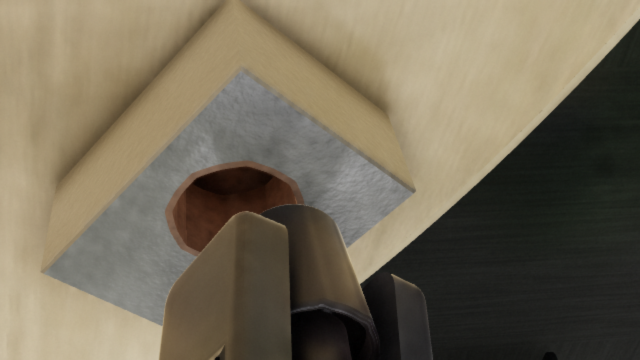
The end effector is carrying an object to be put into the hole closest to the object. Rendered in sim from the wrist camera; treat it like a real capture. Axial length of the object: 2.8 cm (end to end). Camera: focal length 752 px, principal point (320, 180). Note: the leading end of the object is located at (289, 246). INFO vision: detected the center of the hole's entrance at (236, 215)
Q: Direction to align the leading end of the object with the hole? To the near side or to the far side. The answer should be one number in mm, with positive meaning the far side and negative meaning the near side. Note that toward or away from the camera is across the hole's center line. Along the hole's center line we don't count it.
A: 3.3
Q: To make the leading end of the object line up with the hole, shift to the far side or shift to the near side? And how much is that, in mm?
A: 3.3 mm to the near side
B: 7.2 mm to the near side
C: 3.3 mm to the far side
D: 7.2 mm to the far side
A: C
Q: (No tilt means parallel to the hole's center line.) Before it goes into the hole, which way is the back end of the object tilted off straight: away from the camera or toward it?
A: The back end is tilted 7° toward the camera.
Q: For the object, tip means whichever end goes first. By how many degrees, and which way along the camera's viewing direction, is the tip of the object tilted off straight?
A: 7° away from the camera
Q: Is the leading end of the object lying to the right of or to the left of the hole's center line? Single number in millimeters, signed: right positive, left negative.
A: 7.6
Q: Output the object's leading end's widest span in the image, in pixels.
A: 106 px
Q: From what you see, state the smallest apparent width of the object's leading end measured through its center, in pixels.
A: 83 px
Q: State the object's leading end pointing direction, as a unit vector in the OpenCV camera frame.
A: [-0.14, -0.55, 0.83]
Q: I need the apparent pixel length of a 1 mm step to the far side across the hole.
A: 4.5
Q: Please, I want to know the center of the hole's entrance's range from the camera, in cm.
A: 12.4 cm
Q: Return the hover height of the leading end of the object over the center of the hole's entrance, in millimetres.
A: 11.7 mm
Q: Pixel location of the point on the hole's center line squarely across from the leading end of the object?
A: (241, 268)
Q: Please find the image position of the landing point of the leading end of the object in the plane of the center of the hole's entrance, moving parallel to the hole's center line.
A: (281, 194)
